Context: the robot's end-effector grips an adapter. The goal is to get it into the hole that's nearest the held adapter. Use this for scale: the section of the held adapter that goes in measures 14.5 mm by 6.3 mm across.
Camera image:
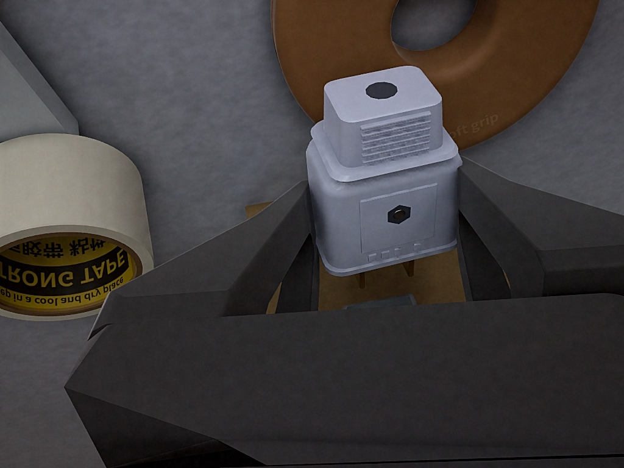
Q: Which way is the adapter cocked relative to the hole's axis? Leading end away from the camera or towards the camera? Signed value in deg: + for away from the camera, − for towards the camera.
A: 1

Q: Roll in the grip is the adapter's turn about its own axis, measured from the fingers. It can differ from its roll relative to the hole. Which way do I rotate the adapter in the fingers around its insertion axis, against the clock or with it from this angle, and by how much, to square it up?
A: With the clock, 16°

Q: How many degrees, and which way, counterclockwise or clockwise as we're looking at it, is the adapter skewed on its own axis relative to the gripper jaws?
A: 16 degrees counterclockwise

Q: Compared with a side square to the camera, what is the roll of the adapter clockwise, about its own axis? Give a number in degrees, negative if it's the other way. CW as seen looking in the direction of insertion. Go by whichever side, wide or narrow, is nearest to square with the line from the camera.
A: -18

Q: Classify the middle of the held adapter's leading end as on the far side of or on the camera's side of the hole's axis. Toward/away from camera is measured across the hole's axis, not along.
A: Far side

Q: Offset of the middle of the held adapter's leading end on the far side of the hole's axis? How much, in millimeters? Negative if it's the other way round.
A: 3.2

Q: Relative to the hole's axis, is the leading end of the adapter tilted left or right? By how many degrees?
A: Right, 1 degree

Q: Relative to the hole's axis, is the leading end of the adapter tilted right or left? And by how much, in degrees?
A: Right, 1 degree

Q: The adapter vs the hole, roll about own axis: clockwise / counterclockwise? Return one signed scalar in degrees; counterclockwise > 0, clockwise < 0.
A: 4

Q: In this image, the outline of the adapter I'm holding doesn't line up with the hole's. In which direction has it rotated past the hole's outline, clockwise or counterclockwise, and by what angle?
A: Counterclockwise, 4°.

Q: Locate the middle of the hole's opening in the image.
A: (382, 313)

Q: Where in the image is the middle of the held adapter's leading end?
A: (383, 274)

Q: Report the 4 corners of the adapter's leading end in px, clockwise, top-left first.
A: (353, 272), (405, 260), (414, 276), (360, 290)

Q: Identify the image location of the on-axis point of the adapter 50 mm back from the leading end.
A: (381, 109)

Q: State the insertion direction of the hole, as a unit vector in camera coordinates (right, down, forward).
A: [0.07, 0.74, 0.67]

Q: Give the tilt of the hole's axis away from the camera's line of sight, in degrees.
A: 41 degrees

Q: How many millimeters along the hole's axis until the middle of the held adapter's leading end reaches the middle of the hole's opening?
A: 11.6 mm

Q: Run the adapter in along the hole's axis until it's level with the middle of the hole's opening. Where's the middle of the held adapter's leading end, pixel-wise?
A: (383, 304)

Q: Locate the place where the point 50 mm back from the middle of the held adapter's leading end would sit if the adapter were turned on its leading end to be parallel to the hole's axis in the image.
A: (384, 106)
